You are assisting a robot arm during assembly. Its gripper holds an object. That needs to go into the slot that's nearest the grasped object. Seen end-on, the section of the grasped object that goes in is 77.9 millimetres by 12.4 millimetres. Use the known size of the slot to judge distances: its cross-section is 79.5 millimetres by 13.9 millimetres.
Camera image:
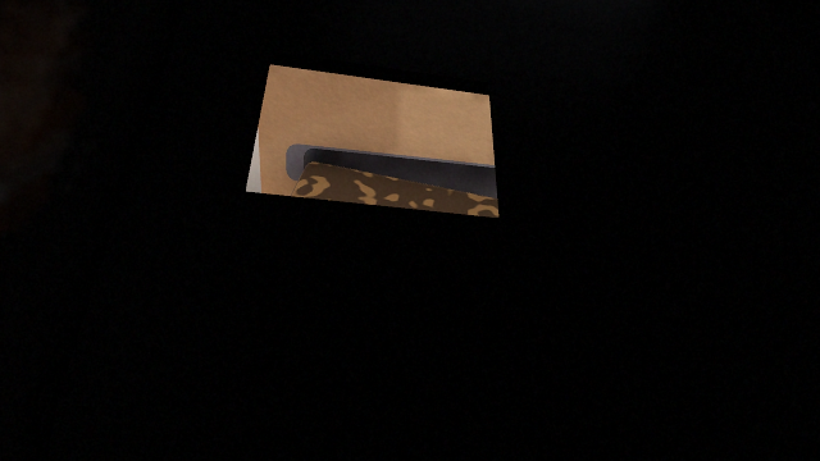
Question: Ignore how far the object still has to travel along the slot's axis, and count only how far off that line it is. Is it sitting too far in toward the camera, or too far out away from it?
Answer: Too far out away from it
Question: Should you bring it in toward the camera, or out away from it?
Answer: In toward the camera
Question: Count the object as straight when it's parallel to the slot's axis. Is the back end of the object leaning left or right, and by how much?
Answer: Left, 9°
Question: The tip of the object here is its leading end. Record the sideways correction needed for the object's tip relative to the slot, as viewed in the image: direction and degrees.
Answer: Left, 9°
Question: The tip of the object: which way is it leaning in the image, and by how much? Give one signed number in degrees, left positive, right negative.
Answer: -9°
